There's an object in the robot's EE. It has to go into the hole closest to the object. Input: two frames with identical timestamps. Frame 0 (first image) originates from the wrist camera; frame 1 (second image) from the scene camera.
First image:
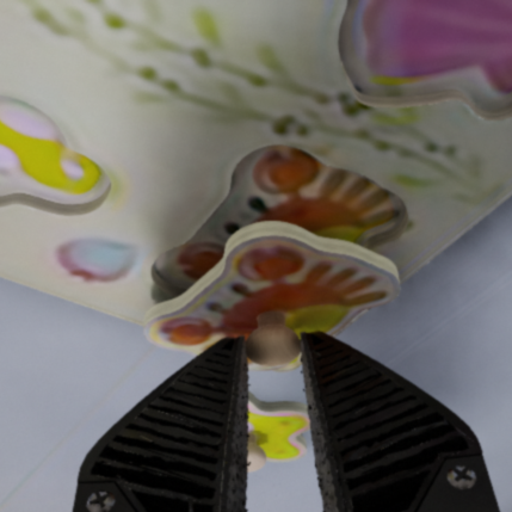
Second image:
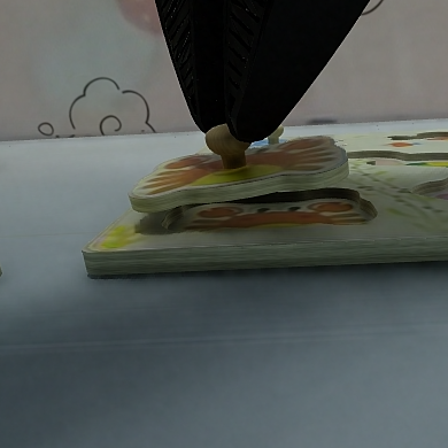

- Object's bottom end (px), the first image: [265, 300]
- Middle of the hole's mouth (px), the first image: [274, 249]
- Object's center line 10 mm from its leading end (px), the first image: [267, 336]
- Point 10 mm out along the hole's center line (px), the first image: [276, 281]
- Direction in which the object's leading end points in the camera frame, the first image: [-0.05, -0.85, 0.52]
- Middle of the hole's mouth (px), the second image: [270, 206]
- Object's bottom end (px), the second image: [241, 176]
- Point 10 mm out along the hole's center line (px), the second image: [268, 172]
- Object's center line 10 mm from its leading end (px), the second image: [235, 140]
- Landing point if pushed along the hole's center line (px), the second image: [244, 209]
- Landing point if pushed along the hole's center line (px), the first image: [264, 269]
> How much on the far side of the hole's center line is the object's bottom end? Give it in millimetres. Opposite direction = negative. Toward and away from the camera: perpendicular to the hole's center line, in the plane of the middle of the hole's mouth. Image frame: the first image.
7.3
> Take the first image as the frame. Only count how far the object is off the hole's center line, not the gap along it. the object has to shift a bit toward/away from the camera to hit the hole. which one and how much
toward, 7.3 mm
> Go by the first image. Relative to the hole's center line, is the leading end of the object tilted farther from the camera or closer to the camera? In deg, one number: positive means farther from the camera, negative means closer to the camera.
-8
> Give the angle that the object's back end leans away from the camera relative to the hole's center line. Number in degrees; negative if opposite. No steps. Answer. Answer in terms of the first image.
8
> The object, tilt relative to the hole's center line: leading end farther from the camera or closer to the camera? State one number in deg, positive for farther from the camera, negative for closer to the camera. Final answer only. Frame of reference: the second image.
4
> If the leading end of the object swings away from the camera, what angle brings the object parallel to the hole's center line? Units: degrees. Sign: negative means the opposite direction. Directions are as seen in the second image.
-4
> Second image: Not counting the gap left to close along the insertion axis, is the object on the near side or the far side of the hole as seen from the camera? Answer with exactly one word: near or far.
near
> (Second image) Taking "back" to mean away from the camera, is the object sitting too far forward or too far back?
too far forward
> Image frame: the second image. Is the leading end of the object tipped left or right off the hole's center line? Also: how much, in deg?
6° right
